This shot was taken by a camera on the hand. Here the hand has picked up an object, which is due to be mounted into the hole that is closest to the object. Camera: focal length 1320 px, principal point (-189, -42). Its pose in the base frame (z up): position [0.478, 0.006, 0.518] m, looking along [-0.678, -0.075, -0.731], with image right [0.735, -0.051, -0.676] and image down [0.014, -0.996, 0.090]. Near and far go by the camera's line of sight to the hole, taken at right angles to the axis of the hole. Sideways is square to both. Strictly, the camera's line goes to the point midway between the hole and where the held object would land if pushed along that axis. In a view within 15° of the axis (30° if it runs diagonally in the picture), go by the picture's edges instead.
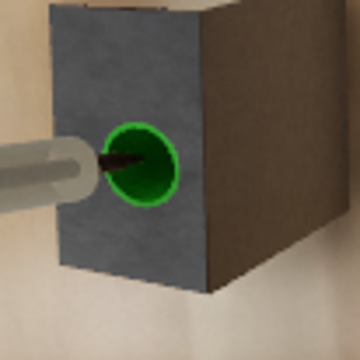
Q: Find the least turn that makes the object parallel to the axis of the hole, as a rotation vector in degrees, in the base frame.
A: [6, 5, 0]

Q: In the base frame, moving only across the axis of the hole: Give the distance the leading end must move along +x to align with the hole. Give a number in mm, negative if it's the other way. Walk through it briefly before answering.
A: Move down in the image ≈ 0.7 mm, along [0.44, -0.90, 0.00]
Move farther from the camera ≈ 1.2 mm, along [-0.90, -0.44, 0.00]
x: 0.7 × 0.44 + 1.2 × -0.9 = -0.8 mm
Answer: -0.8

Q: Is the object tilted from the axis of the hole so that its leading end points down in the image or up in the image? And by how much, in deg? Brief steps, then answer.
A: Leading end at (143, 157)
20 mm back along its center line: (53, 171)
If it were straight, that would be at (64, 189)
The difference has a component of 21.4 px up in the image
At about 8.17 px/mm, that's 21.4 / 8.17 = 2.6 mm
Its rear end leans asin(2.6 / 20) = 7° that way, so its leading end points down in the image
Answer: down, 7°

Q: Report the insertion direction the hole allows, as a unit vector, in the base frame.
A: [0.00, 0.00, -1.00]

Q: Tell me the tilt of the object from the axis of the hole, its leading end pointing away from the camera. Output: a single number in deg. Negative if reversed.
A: -2
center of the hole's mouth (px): (140, 164)
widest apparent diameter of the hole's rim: 78 px
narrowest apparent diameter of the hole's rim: 65 px
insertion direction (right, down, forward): [0.68, -0.09, 0.73]
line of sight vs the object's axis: 34°
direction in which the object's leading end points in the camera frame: [0.74, 0.02, 0.68]

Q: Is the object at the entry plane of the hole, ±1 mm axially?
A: yes
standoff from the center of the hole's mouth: 0.6 mm
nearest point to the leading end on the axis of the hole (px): (138, 165)
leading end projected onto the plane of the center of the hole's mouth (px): (145, 156)
